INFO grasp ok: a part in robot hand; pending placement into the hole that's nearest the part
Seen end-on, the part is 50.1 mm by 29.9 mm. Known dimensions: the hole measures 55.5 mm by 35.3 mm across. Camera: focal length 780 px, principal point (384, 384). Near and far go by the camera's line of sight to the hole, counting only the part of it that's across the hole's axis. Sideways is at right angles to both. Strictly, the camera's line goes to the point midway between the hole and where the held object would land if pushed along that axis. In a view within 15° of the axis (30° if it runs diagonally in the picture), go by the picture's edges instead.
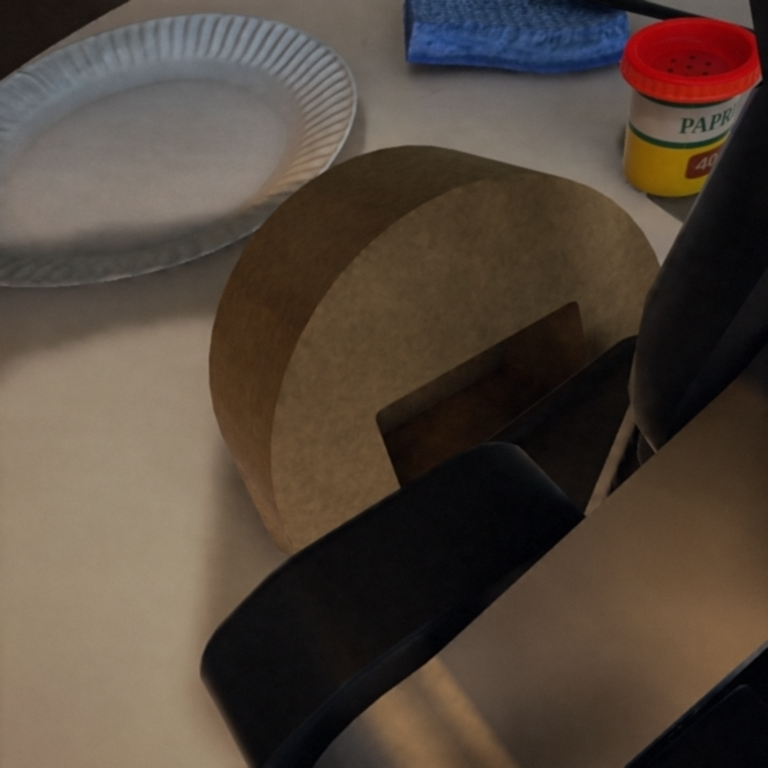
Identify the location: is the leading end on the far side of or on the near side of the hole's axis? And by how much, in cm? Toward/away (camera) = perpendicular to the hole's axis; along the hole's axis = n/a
Far side, 1.34 cm

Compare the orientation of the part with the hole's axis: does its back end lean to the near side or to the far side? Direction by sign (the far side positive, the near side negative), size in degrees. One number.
-6

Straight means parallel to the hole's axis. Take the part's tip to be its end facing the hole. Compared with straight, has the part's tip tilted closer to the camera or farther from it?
Farther from the camera.

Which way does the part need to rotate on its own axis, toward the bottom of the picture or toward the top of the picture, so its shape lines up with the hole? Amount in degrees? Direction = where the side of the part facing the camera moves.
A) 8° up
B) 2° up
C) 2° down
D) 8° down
A

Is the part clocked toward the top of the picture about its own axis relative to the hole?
No

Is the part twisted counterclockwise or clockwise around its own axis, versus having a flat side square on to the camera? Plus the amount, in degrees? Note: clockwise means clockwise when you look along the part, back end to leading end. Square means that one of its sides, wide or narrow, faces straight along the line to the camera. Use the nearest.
Clockwise, 28°

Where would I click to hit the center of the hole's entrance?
(495, 415)

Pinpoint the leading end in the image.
(570, 438)

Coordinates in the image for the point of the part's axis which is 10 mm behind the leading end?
(598, 454)

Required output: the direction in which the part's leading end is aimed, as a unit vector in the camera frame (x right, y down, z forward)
[-0.40, -0.30, 0.86]

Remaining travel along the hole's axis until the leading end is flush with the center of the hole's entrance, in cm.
1.07 cm

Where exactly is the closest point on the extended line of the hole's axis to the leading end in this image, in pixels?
(523, 435)

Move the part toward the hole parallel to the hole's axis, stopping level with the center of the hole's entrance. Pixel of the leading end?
(542, 418)

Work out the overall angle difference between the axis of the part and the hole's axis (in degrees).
6°
